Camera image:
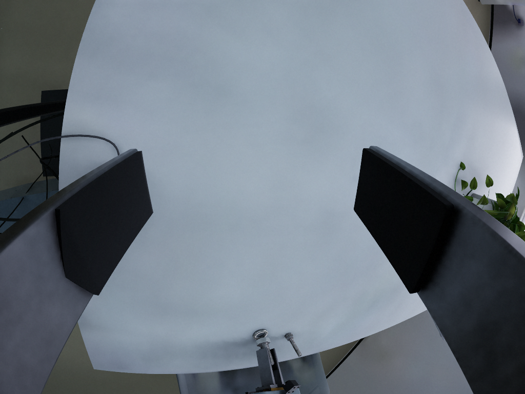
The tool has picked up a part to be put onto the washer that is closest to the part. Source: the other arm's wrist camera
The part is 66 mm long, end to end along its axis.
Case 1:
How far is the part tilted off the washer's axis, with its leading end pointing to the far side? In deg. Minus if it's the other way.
-9

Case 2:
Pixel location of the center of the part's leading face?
(262, 339)

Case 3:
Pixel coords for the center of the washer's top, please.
(260, 335)

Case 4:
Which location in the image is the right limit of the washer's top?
(268, 332)

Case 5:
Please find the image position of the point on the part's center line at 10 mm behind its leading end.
(263, 343)

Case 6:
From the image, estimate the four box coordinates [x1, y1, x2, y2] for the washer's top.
[253, 330, 268, 340]

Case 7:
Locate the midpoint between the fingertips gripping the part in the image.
(265, 350)

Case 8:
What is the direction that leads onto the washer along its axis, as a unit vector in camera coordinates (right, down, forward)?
[-0.36, -0.39, 0.85]

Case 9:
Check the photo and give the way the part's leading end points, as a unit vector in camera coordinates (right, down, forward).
[-0.27, -0.56, 0.79]

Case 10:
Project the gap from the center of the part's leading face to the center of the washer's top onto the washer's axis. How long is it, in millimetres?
Can't tell exactly from this far: probably 0 to 17 mm. A closer look would help.

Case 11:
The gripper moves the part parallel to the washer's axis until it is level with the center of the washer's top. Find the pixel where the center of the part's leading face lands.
(261, 338)

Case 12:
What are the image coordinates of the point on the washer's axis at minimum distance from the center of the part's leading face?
(261, 336)

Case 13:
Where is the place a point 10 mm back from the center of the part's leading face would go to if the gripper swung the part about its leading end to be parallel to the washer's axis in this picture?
(263, 343)
